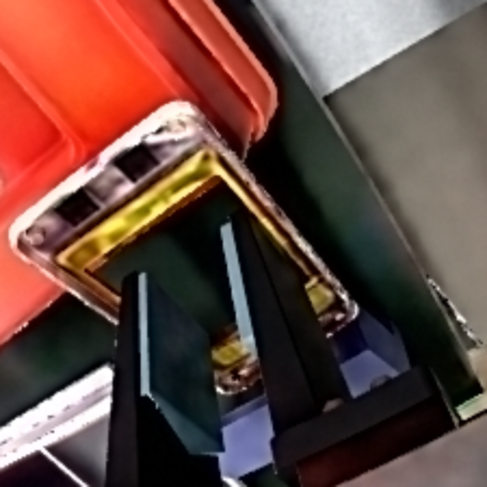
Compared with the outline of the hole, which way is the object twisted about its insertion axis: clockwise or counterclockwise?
It's twisted counterclockwise.
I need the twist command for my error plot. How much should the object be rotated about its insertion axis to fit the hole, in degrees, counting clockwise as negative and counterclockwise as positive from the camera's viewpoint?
-6.6°
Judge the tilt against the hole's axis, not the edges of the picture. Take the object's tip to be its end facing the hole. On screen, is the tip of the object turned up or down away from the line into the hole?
down
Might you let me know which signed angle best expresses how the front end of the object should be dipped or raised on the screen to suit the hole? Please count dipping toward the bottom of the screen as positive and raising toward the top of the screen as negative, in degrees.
-4.6°
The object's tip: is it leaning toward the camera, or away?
away
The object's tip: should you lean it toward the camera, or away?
toward
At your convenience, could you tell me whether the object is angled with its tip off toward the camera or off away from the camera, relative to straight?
Away
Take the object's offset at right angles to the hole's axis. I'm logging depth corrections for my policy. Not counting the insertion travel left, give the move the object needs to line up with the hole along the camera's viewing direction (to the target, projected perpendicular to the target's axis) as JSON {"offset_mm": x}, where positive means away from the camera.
{"offset_mm": 14.3}
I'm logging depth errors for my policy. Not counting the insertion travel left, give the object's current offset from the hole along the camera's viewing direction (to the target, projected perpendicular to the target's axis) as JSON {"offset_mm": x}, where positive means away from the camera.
{"offset_mm": -14.3}
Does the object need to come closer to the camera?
No.
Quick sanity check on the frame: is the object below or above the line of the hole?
Above
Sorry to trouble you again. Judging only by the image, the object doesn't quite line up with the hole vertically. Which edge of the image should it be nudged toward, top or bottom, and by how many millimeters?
Bottom, 15.9 mm
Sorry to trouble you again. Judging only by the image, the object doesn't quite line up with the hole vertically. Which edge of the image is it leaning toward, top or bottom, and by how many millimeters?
Top, 15.9 mm
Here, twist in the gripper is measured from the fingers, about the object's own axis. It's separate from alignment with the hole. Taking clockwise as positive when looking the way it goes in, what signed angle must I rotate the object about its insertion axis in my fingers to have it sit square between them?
6.0°
